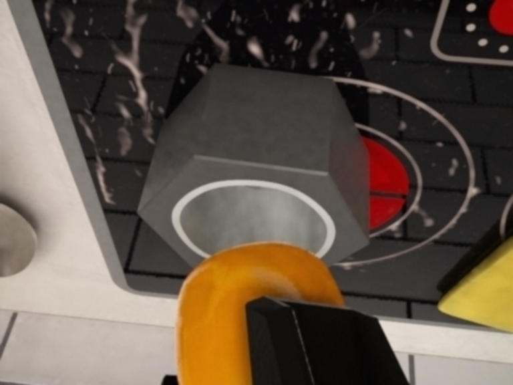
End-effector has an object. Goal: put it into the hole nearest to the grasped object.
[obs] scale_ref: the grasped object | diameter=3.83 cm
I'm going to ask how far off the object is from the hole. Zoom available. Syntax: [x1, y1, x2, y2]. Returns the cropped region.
[140, 10, 460, 330]
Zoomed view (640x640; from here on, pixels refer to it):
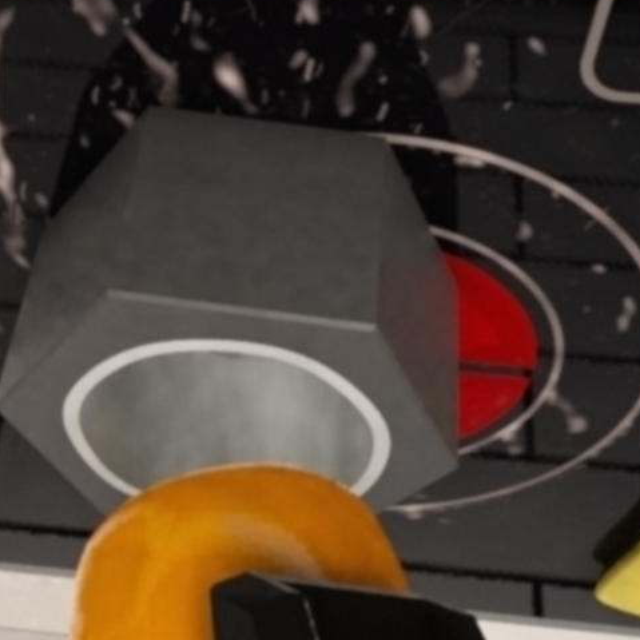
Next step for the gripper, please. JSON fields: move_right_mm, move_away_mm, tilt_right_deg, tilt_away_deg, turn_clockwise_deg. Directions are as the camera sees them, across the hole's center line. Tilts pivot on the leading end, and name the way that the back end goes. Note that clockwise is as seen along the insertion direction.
{"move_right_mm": -1.0, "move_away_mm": 11.3, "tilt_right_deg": -16, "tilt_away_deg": -3, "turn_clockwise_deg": 0}
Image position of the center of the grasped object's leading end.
(222, 517)
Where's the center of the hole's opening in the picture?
(225, 439)
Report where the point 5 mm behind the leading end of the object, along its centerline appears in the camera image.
(229, 556)
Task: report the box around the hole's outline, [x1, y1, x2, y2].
[79, 350, 373, 515]
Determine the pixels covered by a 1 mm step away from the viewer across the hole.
4.1
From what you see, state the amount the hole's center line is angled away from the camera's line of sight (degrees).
57
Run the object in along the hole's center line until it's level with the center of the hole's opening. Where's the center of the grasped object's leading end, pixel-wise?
(239, 391)
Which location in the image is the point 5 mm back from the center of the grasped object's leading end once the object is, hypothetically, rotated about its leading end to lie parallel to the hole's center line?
(217, 555)
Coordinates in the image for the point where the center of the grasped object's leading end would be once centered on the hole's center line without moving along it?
(208, 561)
